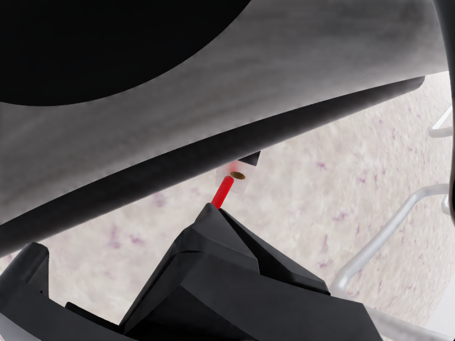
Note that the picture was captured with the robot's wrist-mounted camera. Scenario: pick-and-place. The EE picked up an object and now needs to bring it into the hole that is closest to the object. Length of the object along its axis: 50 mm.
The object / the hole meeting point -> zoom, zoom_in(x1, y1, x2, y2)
zoom_in(180, 130, 280, 230)
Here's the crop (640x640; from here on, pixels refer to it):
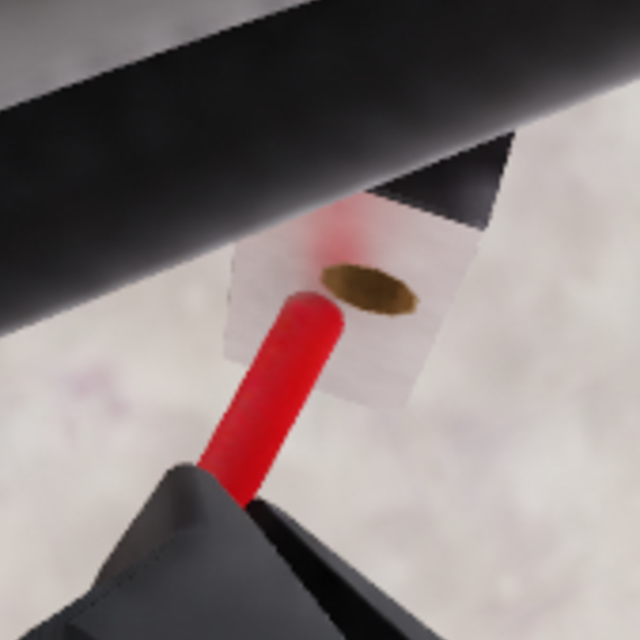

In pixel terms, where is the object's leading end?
[323, 298]

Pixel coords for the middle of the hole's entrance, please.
[369, 290]

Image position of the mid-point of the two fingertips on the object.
[192, 537]

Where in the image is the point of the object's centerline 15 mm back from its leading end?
[250, 436]

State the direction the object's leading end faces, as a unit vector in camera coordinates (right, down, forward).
[0.46, -0.84, 0.31]

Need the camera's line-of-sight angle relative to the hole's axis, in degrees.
64 degrees

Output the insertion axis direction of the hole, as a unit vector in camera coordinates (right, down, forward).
[0.31, -0.85, 0.44]

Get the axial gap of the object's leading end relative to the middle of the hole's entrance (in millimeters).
1 mm

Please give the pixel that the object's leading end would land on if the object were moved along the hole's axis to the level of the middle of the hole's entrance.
[327, 288]

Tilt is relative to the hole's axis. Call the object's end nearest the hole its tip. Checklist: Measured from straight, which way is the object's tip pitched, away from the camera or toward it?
The tip is pitched 7° toward the camera.

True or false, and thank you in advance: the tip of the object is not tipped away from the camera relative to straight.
True

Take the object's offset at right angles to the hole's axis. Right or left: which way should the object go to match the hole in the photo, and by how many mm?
Right, 4 mm

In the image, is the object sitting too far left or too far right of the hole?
Left

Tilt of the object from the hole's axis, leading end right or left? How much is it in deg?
Right, 9 degrees

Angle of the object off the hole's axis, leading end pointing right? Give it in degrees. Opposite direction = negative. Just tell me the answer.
+9

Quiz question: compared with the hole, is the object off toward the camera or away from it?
Away from it

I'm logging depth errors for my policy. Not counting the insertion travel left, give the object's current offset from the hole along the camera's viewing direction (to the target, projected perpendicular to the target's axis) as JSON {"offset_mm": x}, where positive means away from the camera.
{"offset_mm": 3}
